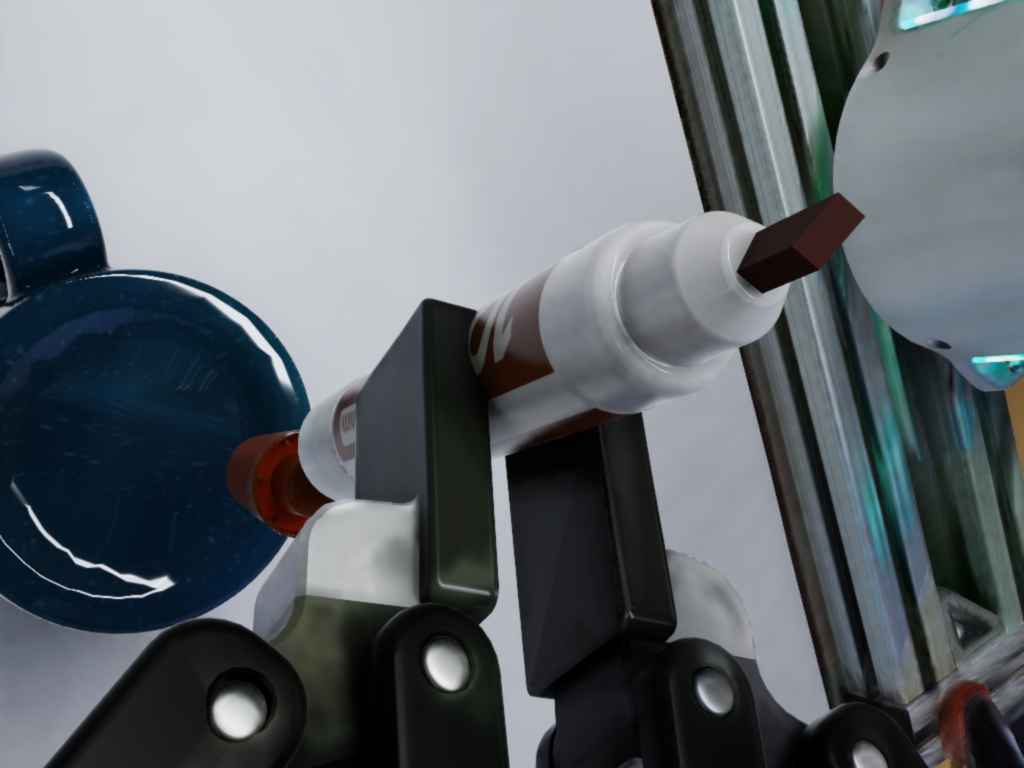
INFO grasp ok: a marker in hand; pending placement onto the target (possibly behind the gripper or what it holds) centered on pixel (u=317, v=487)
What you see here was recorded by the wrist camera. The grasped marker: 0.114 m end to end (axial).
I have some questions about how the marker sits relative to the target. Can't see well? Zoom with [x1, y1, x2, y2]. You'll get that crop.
[210, 280, 450, 520]
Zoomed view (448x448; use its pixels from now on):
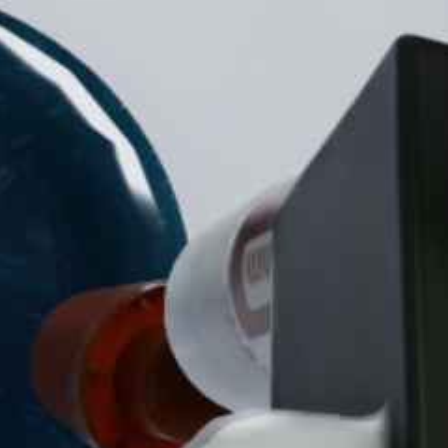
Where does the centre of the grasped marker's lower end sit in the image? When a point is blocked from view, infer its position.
(264, 313)
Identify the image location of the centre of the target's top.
(200, 386)
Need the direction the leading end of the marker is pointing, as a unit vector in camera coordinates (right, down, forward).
[-0.45, 0.20, 0.87]
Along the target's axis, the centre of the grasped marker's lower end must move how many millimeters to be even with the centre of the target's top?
10.8 mm
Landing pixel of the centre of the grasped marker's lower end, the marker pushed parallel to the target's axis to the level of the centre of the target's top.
(217, 306)
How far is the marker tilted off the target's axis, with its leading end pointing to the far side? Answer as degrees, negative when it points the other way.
6
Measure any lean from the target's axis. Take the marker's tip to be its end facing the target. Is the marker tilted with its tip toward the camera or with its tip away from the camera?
It's tilted 6° with its tip away from the camera.
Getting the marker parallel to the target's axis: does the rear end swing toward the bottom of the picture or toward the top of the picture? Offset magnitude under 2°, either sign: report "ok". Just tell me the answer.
Down
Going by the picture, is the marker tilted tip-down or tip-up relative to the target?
tip-down
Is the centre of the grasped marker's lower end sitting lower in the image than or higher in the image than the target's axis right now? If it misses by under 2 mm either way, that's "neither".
Higher
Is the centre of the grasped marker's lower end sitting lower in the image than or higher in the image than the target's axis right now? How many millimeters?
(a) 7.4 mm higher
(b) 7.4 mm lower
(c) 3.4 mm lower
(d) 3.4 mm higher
a
